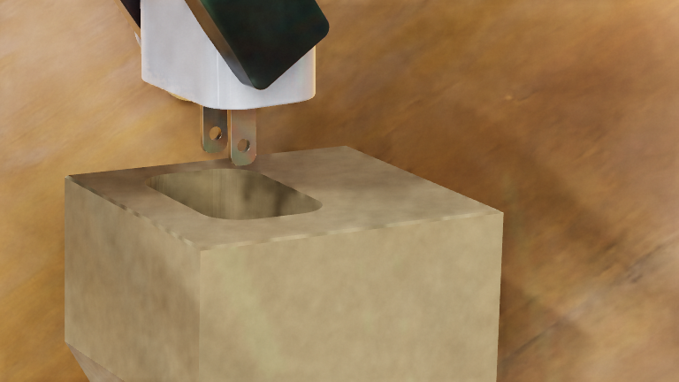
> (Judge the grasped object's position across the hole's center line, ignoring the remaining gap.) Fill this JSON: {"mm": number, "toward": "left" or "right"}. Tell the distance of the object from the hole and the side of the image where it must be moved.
{"mm": 1.1, "toward": "right"}
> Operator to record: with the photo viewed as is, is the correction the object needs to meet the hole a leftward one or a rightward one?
Rightward
